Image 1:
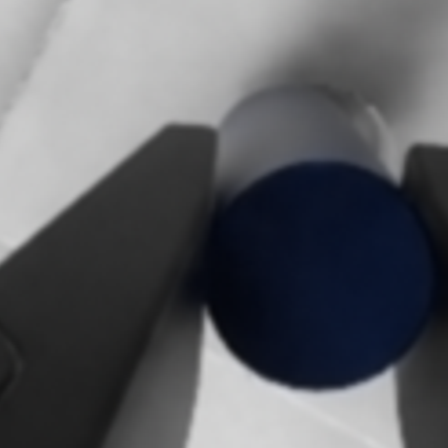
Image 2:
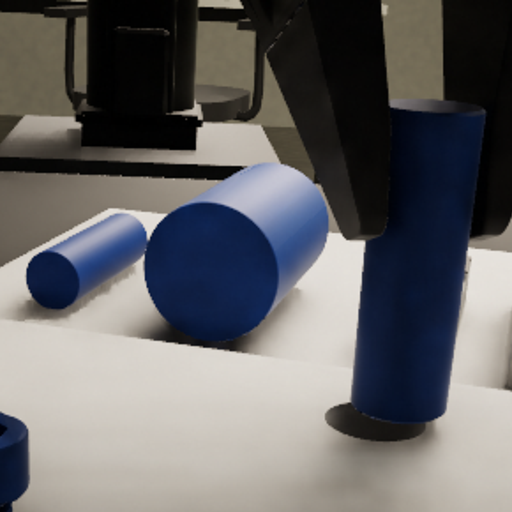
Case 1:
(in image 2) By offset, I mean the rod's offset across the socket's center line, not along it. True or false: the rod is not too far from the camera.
False
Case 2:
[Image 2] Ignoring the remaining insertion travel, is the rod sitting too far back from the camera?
Yes.
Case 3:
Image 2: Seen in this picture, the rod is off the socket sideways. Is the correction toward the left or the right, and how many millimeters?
Toward the left, 3.5 mm
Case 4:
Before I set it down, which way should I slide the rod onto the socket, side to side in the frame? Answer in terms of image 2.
Left
